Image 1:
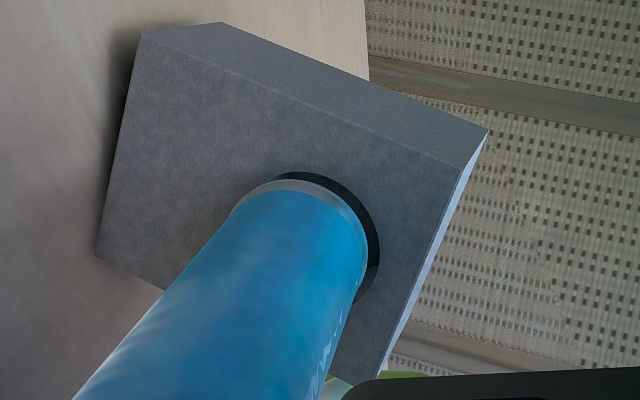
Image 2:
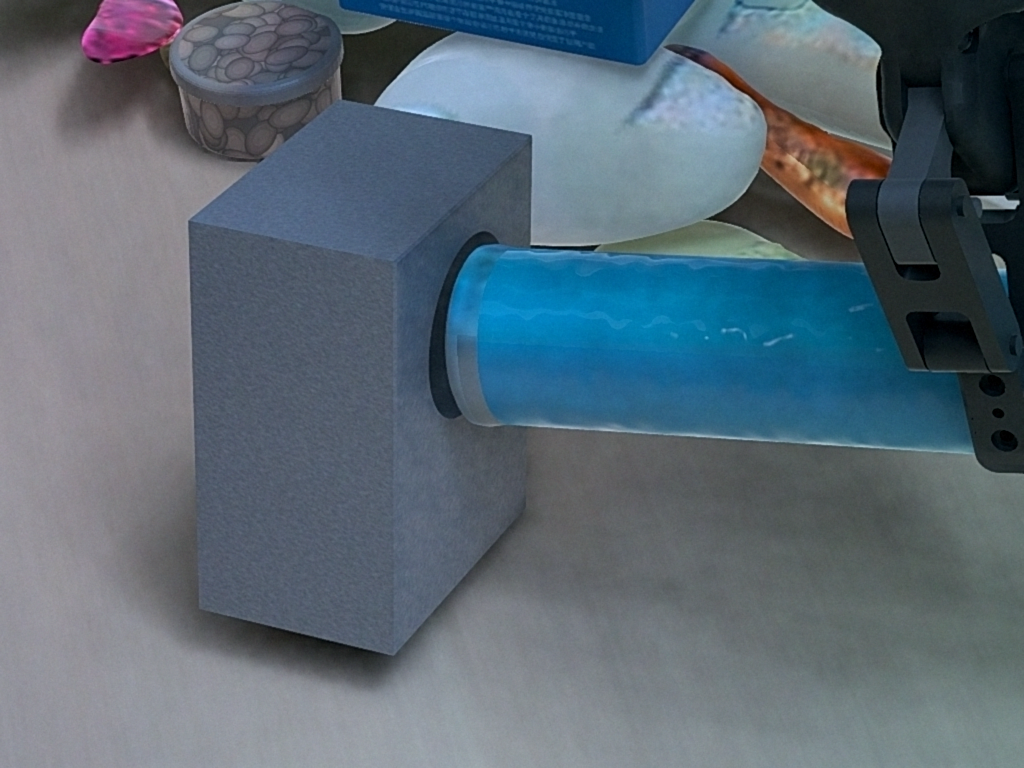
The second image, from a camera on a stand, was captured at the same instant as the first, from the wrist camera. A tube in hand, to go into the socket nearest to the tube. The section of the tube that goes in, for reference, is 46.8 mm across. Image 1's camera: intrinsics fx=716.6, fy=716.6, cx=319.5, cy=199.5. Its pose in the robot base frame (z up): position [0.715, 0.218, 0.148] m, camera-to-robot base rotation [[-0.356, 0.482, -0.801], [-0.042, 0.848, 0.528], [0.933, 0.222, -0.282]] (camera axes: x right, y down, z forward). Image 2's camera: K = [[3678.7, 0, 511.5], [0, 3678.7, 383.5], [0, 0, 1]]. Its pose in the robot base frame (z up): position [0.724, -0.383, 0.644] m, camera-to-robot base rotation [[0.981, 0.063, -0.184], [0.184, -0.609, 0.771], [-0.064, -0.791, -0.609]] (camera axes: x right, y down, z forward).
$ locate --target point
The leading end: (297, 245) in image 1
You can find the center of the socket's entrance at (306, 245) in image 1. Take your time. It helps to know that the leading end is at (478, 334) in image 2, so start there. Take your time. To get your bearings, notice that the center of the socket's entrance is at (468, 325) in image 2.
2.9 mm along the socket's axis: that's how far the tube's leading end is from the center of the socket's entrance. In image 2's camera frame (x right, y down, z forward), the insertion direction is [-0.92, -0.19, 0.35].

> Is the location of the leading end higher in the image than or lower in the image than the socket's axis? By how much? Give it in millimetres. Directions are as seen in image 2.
Lower, 1.8 mm
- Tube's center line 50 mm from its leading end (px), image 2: (660, 344)
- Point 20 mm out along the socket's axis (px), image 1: (282, 267)
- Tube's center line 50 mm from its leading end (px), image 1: (250, 327)
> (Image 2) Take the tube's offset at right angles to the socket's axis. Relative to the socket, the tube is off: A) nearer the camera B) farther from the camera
B
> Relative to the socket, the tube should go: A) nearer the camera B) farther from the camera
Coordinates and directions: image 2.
A
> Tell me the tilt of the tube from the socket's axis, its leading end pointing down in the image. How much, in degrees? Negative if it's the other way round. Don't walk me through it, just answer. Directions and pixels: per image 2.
8
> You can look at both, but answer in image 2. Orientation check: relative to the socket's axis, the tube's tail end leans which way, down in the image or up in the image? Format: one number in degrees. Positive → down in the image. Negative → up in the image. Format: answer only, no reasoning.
-8
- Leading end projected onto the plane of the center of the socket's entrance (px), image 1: (300, 242)
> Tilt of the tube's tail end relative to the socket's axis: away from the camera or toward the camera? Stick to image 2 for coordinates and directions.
Toward
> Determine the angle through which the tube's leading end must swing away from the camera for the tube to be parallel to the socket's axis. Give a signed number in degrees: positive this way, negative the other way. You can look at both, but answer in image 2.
-3
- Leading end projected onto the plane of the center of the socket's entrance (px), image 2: (468, 332)
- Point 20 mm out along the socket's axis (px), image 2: (539, 339)
